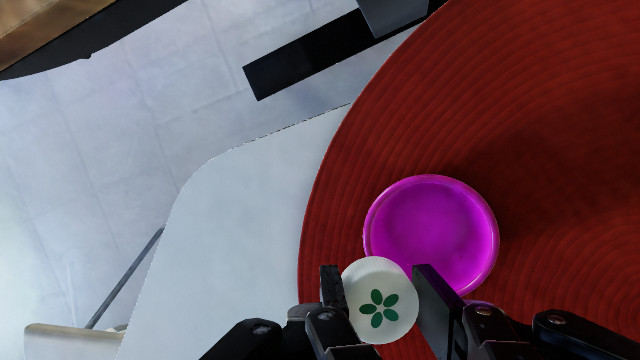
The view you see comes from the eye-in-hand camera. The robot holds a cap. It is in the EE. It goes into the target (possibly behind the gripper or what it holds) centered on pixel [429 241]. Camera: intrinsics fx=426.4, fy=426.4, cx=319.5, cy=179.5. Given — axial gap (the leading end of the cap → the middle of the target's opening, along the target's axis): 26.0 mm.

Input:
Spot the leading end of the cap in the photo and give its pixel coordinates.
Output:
(372, 290)

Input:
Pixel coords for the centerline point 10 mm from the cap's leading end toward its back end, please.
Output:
(377, 301)

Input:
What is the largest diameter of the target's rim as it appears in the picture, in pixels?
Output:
124 px

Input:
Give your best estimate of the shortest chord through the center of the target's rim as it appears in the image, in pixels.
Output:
114 px

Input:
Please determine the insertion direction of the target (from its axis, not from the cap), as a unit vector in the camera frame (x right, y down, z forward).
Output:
[0.20, -0.17, 0.96]

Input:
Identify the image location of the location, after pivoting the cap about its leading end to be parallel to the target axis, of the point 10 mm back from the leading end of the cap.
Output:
(370, 301)

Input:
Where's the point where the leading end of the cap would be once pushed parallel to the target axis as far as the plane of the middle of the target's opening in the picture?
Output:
(377, 267)

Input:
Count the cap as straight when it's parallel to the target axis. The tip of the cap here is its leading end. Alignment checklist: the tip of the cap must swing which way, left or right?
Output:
right

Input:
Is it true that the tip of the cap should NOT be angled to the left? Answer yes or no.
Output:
yes

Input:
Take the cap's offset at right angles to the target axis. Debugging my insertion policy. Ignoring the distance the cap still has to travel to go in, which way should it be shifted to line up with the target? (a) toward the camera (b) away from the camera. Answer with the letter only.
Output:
a
